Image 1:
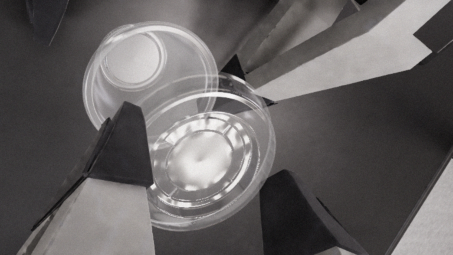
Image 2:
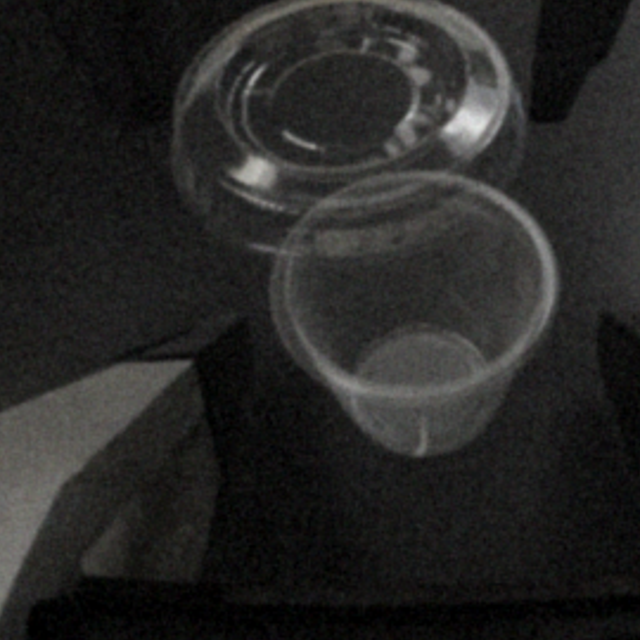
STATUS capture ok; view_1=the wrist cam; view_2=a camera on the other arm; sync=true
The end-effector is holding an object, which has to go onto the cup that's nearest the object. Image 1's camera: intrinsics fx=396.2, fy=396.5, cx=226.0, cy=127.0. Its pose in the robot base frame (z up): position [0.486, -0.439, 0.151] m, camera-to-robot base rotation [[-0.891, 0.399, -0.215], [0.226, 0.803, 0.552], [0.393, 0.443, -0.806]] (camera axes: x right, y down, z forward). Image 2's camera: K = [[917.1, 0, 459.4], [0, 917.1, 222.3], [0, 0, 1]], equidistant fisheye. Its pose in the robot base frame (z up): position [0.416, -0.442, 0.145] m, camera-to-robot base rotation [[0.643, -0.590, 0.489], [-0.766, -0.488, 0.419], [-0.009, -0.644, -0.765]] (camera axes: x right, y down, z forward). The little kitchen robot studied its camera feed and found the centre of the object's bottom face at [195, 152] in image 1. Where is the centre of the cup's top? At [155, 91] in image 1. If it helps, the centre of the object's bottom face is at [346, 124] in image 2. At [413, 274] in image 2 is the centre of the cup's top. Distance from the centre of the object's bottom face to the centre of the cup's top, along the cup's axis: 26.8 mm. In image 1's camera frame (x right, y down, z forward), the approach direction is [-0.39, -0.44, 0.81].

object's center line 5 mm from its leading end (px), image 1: [201, 162]
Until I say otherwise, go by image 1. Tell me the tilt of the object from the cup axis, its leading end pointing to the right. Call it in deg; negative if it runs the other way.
1
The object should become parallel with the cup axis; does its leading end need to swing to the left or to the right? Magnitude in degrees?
1° left
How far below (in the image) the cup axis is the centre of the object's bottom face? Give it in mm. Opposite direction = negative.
8
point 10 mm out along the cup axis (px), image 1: [164, 104]
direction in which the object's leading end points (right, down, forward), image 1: [-0.38, -0.44, 0.81]
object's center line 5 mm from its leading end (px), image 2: [343, 95]
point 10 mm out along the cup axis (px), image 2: [410, 231]
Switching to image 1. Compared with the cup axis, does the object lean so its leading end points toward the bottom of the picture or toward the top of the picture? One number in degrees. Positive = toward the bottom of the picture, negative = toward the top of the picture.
0
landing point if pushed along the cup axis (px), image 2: [364, 250]
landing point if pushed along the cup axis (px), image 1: [168, 112]
